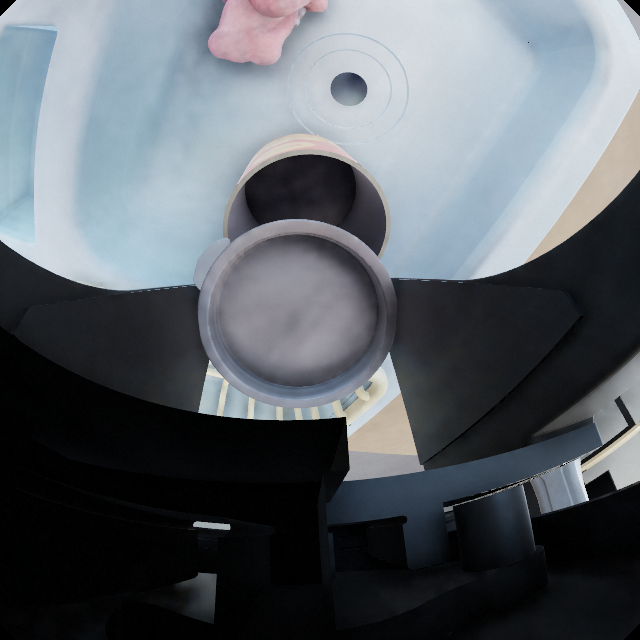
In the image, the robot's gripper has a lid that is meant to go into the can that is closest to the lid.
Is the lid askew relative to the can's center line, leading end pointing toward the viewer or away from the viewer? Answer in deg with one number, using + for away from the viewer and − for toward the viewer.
22
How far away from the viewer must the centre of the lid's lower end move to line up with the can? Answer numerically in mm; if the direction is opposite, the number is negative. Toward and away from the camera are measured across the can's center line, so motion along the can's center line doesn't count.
-20.1
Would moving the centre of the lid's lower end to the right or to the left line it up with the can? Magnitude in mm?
right, 6.5 mm
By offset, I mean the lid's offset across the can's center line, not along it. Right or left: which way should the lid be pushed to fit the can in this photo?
It should be pushed to the right.
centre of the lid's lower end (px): (297, 316)
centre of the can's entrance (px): (307, 233)
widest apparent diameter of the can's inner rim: 159 px
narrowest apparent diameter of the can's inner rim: 140 px
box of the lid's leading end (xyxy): [215, 231, 378, 387]
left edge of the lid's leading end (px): (216, 325)
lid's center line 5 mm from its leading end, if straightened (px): (298, 326)
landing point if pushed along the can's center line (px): (295, 279)
